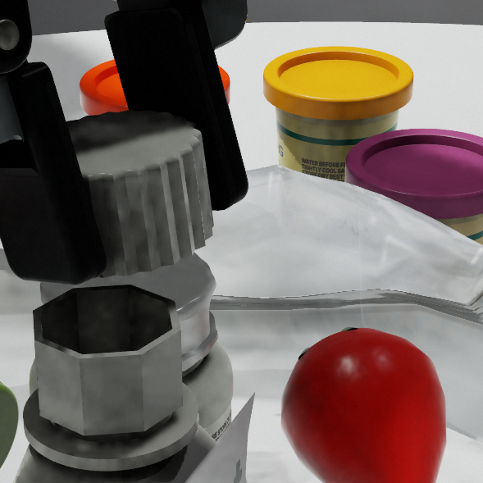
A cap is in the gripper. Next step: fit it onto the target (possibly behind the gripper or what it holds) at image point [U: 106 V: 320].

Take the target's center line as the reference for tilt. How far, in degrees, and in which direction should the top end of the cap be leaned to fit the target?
6° to the right
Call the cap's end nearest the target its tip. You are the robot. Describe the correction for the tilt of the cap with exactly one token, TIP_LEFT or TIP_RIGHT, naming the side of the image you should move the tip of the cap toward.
TIP_LEFT
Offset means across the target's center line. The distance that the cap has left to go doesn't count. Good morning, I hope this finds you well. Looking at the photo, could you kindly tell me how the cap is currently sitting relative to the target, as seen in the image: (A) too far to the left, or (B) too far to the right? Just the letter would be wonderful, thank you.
B
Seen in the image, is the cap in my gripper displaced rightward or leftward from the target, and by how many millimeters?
Rightward, 3.9 mm
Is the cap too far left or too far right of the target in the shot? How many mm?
Right, 3.9 mm
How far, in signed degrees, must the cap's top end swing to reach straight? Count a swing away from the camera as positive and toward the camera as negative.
-3°
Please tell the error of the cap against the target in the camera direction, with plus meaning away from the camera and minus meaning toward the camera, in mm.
+15.6 mm
